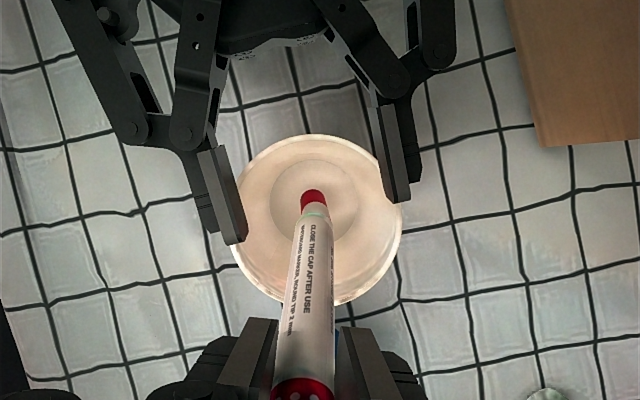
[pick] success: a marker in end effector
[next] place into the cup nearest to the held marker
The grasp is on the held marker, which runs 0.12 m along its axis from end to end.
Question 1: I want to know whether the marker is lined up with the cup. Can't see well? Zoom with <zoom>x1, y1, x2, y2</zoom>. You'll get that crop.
<zoom>170, 60, 480, 370</zoom>
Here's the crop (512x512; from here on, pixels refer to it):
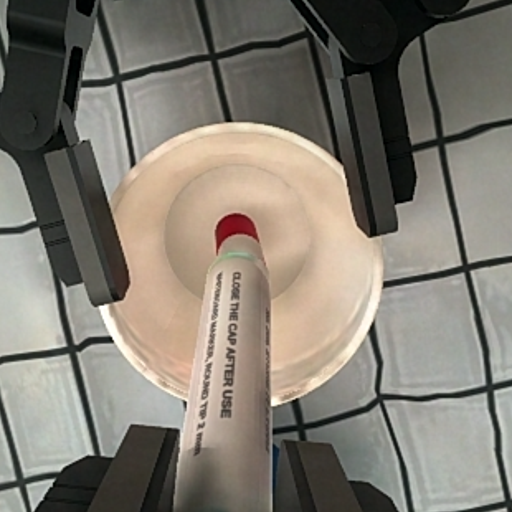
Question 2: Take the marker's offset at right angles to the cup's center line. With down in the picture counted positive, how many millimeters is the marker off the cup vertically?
-5 mm
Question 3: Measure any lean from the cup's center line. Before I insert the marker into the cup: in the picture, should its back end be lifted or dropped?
Lifted
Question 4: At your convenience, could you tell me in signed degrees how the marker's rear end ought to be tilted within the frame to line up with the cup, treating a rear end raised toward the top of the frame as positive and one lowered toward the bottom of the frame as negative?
+20°
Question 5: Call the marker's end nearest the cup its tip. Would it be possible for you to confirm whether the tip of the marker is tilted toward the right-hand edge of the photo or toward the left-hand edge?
It is tilted toward the right-hand edge.
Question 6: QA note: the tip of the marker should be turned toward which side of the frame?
Left
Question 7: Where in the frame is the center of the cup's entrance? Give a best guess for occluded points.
(239, 269)
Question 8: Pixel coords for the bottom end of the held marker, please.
(240, 253)
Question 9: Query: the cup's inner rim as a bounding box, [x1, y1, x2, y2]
[104, 135, 372, 400]
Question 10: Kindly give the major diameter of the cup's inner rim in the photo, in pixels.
271 px
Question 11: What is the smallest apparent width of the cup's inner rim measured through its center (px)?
265 px
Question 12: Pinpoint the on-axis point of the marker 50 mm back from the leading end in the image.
(231, 371)
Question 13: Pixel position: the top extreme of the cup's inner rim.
(239, 132)
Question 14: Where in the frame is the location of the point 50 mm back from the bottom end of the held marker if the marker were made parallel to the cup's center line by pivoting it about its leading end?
(242, 284)
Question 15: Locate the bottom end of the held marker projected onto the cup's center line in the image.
(239, 271)
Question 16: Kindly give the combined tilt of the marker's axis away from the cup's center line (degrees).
21 deg
